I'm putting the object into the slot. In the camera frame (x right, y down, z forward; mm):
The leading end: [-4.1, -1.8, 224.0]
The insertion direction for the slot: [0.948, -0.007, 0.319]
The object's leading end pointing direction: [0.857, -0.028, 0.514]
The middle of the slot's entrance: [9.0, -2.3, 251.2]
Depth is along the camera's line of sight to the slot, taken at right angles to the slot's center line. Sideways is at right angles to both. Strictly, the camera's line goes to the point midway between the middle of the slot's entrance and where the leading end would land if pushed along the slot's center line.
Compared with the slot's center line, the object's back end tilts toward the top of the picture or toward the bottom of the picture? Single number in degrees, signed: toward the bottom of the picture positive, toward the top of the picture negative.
1
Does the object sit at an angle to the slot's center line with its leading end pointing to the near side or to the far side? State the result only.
far side
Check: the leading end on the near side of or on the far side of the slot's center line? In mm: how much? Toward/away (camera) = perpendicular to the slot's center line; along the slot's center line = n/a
near side, 22 mm
